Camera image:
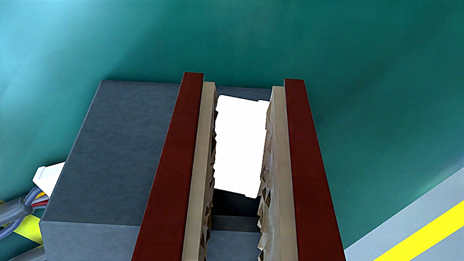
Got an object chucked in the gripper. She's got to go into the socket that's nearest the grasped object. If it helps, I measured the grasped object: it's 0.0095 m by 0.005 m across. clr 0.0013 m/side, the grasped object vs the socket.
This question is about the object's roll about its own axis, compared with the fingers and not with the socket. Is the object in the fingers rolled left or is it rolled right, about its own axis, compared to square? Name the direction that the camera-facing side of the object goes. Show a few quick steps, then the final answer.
Across its leading end, its midline runs from (212, 180) to (258, 190)
Square in the fingers, that would run from (211, 184) to (259, 187)
So it's rolled about 11° left
=> left

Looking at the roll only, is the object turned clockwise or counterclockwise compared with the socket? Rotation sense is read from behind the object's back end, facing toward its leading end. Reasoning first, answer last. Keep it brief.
Across its leading end, its midline runs from (212, 180) to (258, 190)
Matched to the socket, that would run from (211, 184) to (259, 187)
So it's rolled about 11° clockwise
=> clockwise

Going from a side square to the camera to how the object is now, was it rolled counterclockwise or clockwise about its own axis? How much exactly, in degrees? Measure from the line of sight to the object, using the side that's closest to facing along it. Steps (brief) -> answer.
Across its leading end, its midline runs from (212, 180) to (258, 190)
Square to the camera, that would run from (211, 183) to (259, 187)
So it's rolled about 9° clockwise
=> clockwise, 9°

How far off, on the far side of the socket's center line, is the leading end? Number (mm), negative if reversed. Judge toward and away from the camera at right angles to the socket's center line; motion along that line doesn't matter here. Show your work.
Leading end at (235, 185), socket at (232, 201)
Gap along the axis ≈ 0.3 mm
Pushed straight in, it lands at (235, 186)
Its miss has a component of 15.2 px to the far side
Scale that way ≈ 3.49 px/mm
Offset = 15.2 / 3.49 = 4.4 mm
=> +4.4

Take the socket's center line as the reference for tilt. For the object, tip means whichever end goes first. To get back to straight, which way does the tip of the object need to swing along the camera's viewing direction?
Toward the camera

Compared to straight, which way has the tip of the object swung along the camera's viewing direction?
Away from the camera

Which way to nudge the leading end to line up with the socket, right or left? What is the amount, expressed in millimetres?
left, 0.4 mm

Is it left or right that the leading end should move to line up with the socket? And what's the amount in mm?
left, 0.4 mm

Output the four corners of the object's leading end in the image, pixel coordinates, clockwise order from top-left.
(215, 172), (261, 181), (256, 199), (209, 189)

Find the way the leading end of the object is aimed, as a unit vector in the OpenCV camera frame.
[-0.06, 0.76, 0.65]

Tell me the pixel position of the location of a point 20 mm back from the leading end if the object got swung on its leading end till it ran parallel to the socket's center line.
(241, 101)

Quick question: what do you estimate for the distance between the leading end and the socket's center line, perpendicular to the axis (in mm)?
4.4 mm
